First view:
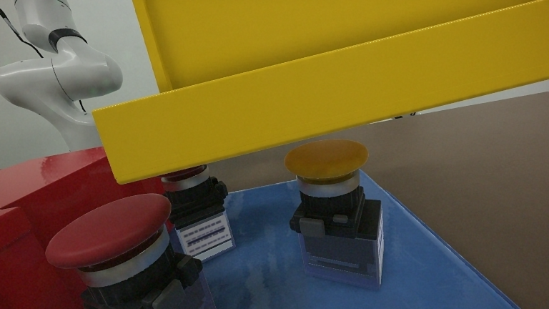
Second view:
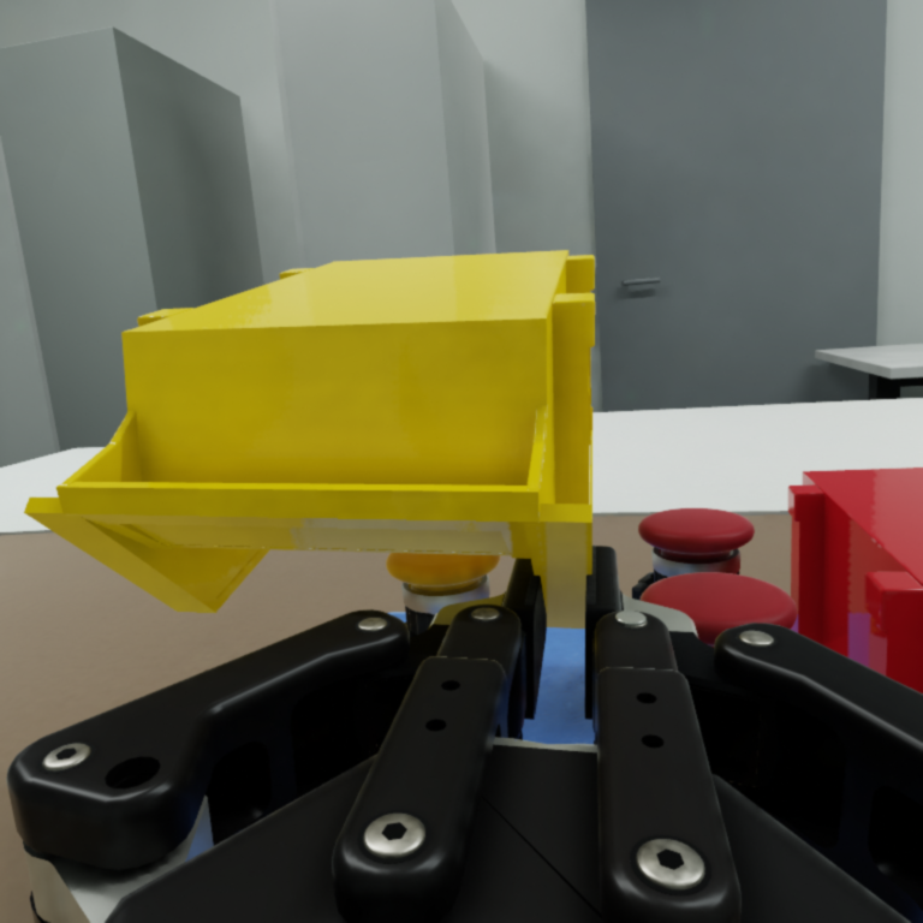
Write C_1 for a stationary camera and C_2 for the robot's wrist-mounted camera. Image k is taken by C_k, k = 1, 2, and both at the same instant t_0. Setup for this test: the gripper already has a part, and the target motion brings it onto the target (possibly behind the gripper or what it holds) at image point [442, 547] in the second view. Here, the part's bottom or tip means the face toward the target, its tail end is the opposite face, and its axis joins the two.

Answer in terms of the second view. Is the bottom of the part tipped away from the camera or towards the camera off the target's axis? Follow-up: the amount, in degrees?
10 degrees away
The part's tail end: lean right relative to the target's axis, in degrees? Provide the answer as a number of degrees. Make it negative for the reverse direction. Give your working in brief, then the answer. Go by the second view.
Bottom at [430, 505]
50 mm back along its center line: [417, 362]
If it were straight, that would be at [416, 359]
The difference has a component of 1.0 px right
At about 3.09 px/mm, that's 1.0 / 3.09 = 0.3 mm
Its tail end leans asin(0.3 / 50) = 0° that way
So: 0
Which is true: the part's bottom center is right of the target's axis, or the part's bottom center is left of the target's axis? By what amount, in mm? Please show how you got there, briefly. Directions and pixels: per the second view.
Bottom at [430, 505], target at [442, 547]
Gap along the axis ≈ 15.4 mm
Pushed straight on, it lands at [433, 548]
Its miss has a component of 8.3 px left
Scale that way ≈ 2.89 px/mm
Offset = 8.3 / 2.89 = 2.9 mm
So: 2.9 mm left
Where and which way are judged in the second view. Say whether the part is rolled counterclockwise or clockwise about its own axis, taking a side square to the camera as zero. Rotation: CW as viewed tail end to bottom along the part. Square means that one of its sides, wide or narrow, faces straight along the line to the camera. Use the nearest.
clockwise
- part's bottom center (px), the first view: [325, 115]
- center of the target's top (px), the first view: [323, 148]
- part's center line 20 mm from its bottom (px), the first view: [316, 72]
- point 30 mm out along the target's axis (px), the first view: [315, 84]
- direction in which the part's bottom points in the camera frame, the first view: [0.24, 0.96, 0.15]
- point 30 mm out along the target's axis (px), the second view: [434, 463]
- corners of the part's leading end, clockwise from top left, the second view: [342, 437], [592, 436], [591, 632], [174, 614]
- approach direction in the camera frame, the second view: [0.08, 0.98, 0.19]
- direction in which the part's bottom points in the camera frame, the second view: [0.06, 0.93, 0.36]
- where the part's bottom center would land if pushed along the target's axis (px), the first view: [329, 147]
